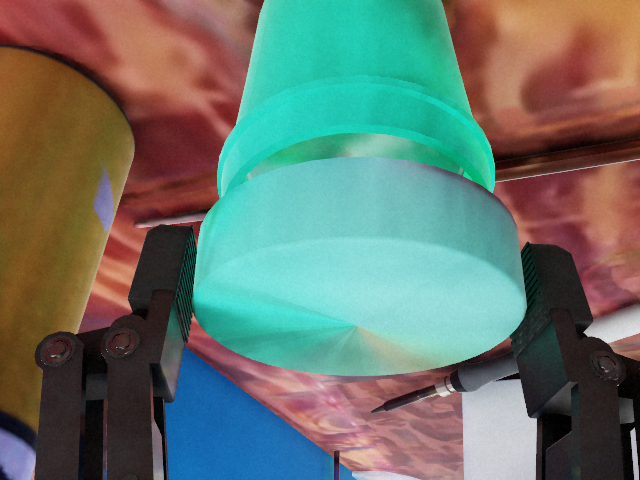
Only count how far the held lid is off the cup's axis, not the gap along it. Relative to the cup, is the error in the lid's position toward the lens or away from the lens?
Toward the lens
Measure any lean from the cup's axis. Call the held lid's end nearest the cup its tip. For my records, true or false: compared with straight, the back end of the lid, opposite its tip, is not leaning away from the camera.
False
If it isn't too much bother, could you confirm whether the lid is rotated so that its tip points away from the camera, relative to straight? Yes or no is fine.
No
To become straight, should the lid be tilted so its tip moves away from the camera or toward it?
It should be tilted so its tip moves away from the camera.
